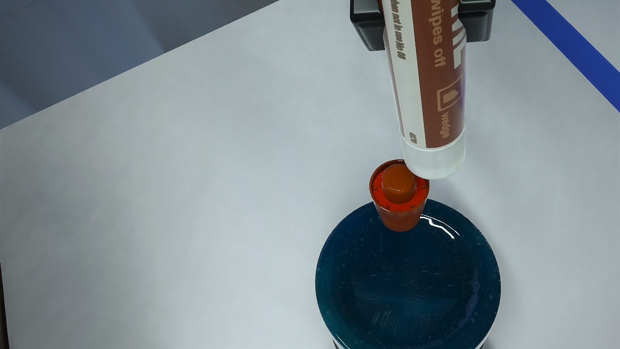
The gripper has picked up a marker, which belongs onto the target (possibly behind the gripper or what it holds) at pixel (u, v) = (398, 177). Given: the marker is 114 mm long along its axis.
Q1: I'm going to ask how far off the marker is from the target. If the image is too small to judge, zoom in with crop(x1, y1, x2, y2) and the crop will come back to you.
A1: crop(370, 80, 520, 230)
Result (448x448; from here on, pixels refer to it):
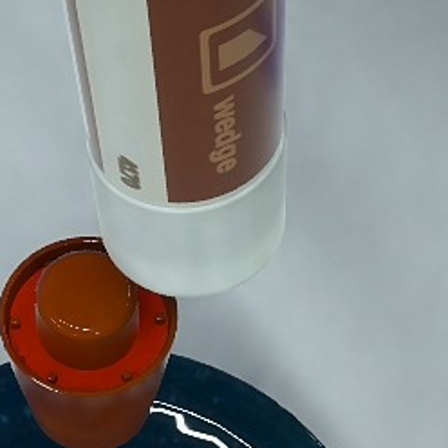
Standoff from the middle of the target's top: 3 mm
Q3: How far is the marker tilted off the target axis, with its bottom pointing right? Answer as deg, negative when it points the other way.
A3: 5
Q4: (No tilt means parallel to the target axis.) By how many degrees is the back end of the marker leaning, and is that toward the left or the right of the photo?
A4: 5°, toward the left.
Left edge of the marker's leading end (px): [101, 223]
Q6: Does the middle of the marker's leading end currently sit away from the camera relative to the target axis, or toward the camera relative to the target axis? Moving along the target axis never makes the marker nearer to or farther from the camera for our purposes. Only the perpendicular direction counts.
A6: Away
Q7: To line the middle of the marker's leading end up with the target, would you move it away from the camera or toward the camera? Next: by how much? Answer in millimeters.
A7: Toward, 6 mm
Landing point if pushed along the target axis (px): [190, 237]
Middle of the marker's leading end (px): [191, 221]
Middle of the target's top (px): [85, 290]
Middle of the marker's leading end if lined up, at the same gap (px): [85, 275]
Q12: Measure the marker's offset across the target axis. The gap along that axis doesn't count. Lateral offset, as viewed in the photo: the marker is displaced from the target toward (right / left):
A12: Right
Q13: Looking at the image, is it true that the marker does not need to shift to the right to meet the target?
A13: Yes
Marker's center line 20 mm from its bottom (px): [182, 105]
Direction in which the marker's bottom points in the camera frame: [0.25, 0.49, 0.84]
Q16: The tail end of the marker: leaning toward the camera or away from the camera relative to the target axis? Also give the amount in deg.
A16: Away, 2 degrees
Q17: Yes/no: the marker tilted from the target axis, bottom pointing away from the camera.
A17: No
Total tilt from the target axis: 5 degrees
